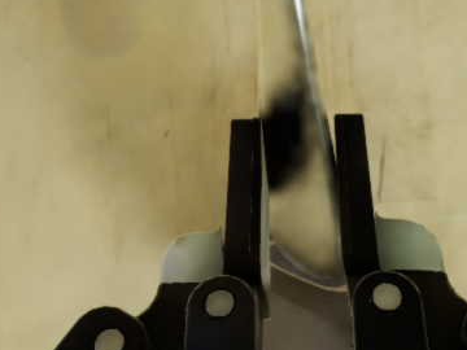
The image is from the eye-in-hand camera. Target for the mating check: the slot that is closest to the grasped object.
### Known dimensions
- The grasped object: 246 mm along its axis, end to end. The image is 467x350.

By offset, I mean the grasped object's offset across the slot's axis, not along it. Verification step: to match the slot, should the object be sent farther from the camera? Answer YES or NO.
YES
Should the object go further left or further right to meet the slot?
left
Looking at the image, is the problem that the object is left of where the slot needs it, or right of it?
It's right of it.
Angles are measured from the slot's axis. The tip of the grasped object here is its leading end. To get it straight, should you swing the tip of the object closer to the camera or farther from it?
closer
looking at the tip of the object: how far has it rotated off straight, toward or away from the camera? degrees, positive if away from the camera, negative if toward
+14°
